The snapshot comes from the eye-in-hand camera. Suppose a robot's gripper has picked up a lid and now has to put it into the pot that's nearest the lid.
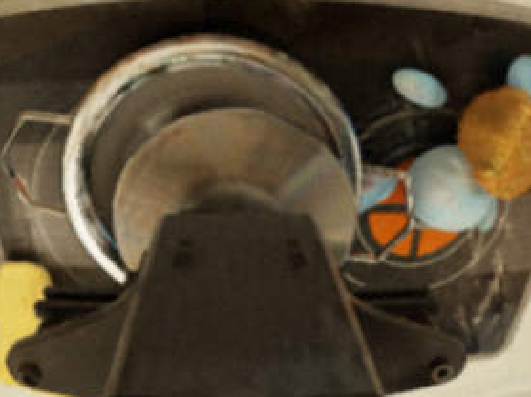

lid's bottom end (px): [234, 228]
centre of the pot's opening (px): [208, 193]
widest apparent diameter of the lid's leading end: 245 px
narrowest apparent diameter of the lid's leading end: 212 px
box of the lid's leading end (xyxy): [111, 108, 356, 320]
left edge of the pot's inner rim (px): [77, 189]
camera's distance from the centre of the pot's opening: 15.5 cm
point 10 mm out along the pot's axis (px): [206, 207]
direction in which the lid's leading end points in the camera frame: [-0.03, -0.49, 0.87]
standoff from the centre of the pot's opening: 3.4 mm
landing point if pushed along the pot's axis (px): [234, 223]
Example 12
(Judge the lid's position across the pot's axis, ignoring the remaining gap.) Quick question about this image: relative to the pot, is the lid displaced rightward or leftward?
It's displaced rightward.
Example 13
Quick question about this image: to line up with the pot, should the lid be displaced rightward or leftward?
It should be displaced leftward.
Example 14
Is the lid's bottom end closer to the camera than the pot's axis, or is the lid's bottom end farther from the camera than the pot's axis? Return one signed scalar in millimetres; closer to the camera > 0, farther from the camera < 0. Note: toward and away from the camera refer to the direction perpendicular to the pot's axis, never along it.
-11.0
